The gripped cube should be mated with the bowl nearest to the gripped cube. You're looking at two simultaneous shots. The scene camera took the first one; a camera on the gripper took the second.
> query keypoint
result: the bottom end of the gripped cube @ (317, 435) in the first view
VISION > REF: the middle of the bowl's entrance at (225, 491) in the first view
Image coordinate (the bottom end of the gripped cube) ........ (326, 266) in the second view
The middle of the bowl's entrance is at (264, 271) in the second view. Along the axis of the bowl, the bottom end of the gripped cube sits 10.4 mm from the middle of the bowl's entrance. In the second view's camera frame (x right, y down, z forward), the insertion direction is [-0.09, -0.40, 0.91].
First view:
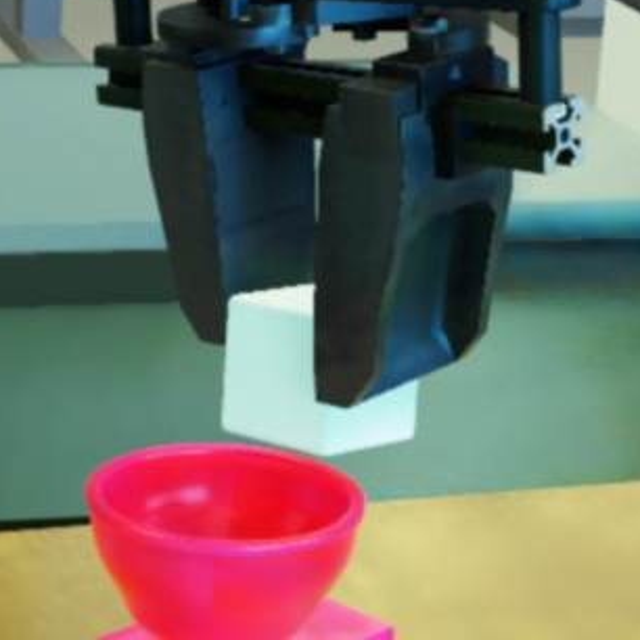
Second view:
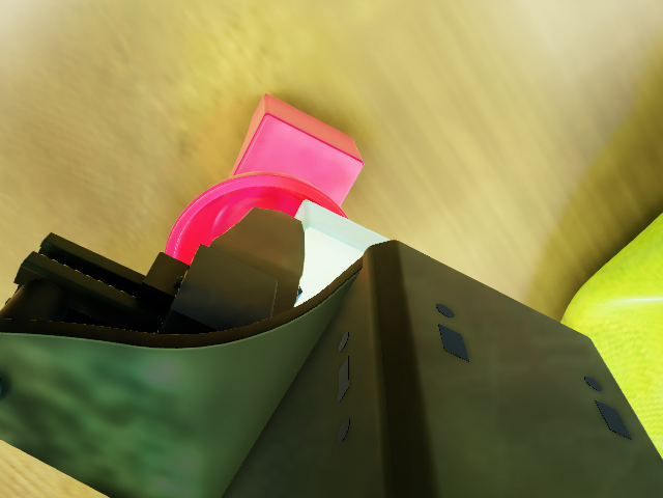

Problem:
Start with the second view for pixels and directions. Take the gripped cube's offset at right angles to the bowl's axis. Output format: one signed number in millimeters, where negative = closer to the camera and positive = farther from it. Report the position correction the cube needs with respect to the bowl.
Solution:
4
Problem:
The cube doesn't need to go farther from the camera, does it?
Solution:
Yes, it does.
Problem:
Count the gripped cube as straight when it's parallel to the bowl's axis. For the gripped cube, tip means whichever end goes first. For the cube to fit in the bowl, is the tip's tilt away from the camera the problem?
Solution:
Yes
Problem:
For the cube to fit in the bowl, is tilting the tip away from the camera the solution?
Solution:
No
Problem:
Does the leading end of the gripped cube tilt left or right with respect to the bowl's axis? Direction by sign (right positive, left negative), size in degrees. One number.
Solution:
1
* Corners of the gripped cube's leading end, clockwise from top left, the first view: (219, 431), (312, 413), (415, 439), (323, 458)
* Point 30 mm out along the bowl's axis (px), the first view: (235, 322)
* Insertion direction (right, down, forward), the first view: [-0.04, 0.95, 0.30]
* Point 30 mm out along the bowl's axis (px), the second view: (265, 335)
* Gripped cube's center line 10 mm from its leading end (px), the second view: (329, 281)
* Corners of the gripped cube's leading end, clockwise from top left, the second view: (304, 197), (397, 242), (347, 331), (256, 290)
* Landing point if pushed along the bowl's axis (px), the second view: (322, 248)
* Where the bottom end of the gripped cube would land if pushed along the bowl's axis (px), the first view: (313, 492)
